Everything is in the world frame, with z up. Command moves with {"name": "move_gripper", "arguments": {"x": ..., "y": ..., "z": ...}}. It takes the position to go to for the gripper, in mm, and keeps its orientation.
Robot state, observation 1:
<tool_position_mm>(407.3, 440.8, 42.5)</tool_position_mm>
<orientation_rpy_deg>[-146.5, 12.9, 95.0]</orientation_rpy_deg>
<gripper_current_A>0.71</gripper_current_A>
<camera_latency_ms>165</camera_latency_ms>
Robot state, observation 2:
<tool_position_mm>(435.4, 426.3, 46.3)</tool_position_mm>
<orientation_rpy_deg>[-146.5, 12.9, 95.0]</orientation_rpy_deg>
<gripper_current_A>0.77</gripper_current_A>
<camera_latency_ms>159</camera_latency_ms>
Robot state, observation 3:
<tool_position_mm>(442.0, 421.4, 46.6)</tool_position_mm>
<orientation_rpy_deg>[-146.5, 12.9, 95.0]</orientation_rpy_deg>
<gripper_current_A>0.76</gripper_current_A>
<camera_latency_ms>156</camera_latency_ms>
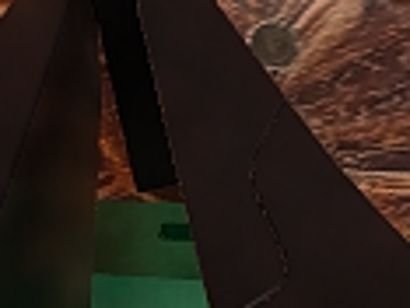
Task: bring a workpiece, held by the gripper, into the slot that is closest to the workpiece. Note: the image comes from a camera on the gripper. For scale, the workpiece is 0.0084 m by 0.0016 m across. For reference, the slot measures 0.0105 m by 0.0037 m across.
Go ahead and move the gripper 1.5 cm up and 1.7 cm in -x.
{"name": "move_gripper", "arguments": {"x": 425.0, "y": 421.4, "z": 61.6}}
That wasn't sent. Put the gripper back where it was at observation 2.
{"name": "move_gripper", "arguments": {"x": 435.4, "y": 426.3, "z": 46.3}}
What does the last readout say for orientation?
[-146.5, 12.9, 95.0]
